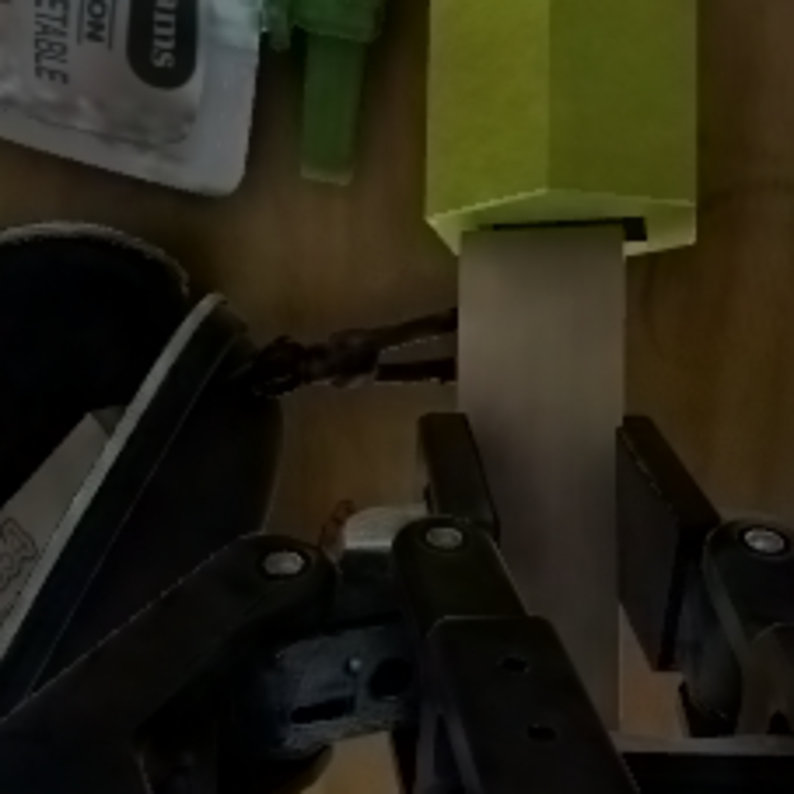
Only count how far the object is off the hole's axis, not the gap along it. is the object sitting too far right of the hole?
no
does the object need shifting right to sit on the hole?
yes
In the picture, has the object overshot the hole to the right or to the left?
It has overshot to the left.
